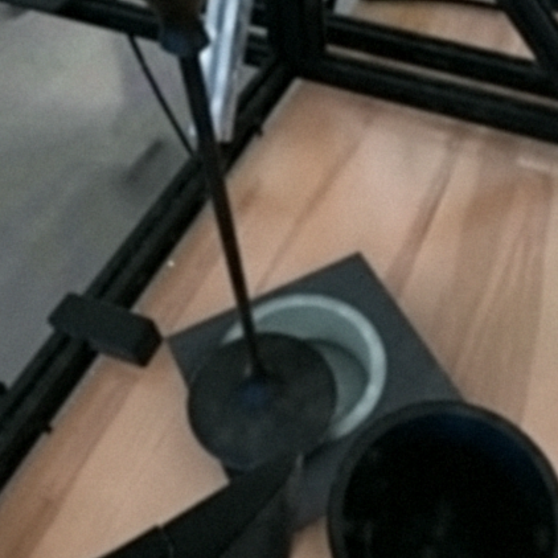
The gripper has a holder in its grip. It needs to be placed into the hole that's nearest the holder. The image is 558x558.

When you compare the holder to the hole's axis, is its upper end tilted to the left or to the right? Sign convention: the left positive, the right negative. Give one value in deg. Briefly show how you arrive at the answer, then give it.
Bottom at (264, 398)
50 mm back along its center line: (252, 345)
If it were straight, that would be at (246, 347)
The difference has a component of 5.9 px to the right
At about 2.56 px/mm, that's 5.9 / 2.56 = 2.3 mm
Its upper end leans asin(2.3 / 50) = 3° that way, so its bottom points to the left
Answer: -3
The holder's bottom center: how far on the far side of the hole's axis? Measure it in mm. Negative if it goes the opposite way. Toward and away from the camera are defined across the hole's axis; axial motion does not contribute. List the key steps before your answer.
Bottom at (264, 398), hole at (300, 365)
Gap along the axis ≈ 4.5 mm
Pushed straight in, it lands at (265, 402)
Its miss has a component of 25.7 px nearer to the camera
Scale that way ≈ 1.85 px/mm
Offset = 25.7 / 1.85 = 13.9 mm
Answer: -13.9
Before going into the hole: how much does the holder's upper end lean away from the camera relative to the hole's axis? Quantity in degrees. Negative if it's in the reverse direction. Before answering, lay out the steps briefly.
If it were straight, the holder would be seen about 26° from end-on
It's seen about 26° from end-on
Its upper end leans 26 - 26 = 0°
Answer: 0
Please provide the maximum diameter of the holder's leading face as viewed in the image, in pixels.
152
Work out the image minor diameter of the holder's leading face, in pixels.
133
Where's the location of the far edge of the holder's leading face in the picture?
(249, 337)
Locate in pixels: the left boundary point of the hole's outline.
(227, 386)
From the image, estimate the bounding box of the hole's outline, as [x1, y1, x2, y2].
[226, 305, 372, 435]
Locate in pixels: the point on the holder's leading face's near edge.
(280, 467)
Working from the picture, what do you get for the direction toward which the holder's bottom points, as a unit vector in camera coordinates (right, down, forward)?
[-0.08, 0.59, 0.80]
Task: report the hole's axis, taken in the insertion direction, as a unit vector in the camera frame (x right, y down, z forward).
[-0.04, 0.57, 0.82]
